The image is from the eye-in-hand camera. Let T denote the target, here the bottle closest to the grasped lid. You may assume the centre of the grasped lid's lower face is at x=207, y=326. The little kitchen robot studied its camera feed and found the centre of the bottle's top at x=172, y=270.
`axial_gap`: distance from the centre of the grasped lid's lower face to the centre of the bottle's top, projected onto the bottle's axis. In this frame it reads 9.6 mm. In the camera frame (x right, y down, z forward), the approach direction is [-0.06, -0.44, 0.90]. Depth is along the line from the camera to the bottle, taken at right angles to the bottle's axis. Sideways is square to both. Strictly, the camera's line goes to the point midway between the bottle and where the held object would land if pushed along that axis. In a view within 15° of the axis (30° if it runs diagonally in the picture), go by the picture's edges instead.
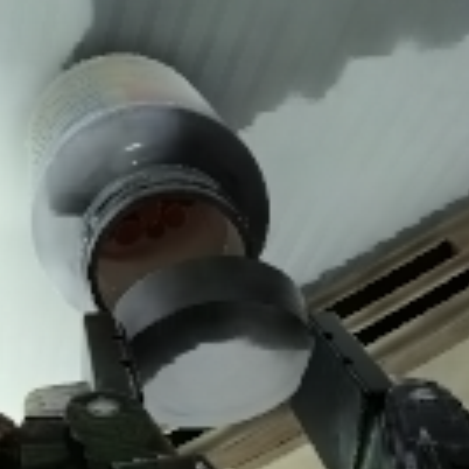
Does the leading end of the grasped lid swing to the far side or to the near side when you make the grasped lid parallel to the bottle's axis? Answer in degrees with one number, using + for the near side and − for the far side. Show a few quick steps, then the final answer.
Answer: If it were straight, the grasped lid would be seen about 31° from end-on
It's seen about 50° from end-on
Its rear end leans 50 - 31 = 19° to the far side, so its leading end points to the near side
Answer: -19
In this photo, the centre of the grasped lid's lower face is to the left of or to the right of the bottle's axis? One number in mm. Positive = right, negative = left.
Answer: 2.0
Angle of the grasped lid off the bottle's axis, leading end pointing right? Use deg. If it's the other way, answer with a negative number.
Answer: 9
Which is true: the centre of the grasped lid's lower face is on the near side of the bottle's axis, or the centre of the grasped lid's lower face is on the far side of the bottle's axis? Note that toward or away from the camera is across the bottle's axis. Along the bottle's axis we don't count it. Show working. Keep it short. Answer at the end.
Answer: Leading end at x=207, y=326, bottle at x=172, y=270
Gap along the axis ≈ 9.6 mm
Pushed straight on, it lands at x=197, y=304
Its miss has a component of 41.6 px to the far side
Scale that way ≈ 4.27 px/mm
Offset = 41.6 / 4.27 = 9.7 mm
Answer: far side
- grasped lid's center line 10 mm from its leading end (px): x=215, y=365
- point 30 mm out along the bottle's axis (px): x=202, y=342
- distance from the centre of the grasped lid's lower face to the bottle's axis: 9.9 mm
